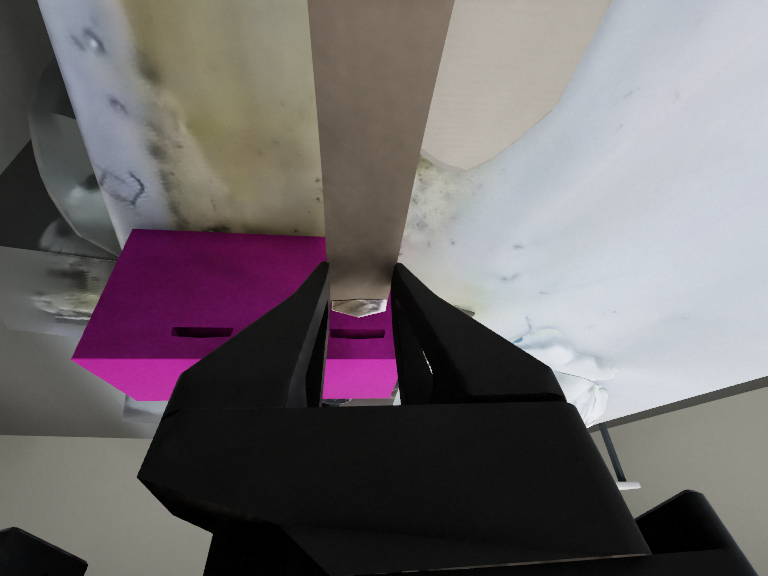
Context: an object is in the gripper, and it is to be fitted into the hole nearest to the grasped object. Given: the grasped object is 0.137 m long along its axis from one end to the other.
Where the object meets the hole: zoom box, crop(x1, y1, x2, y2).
crop(270, 180, 520, 430)
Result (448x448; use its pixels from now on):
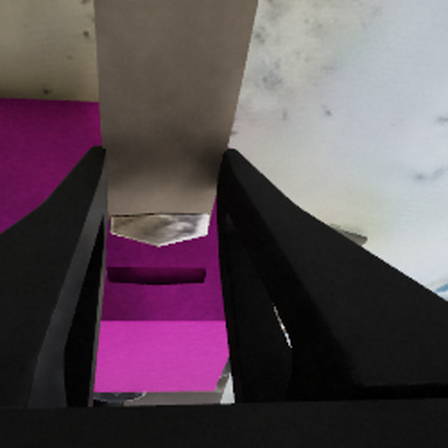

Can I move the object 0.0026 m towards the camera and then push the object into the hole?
No. Tilt the object's tail end 3° away from the camera, pivoting on its leading end. Then make that move, and guide it straight in.
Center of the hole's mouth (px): (156,276)
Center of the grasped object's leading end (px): (158,243)
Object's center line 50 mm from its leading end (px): (166,127)
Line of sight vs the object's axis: 26°
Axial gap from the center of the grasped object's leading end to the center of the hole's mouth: 0.0140 m
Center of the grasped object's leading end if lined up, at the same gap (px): (159,252)
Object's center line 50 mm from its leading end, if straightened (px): (172,117)
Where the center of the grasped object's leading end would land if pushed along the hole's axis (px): (155,267)
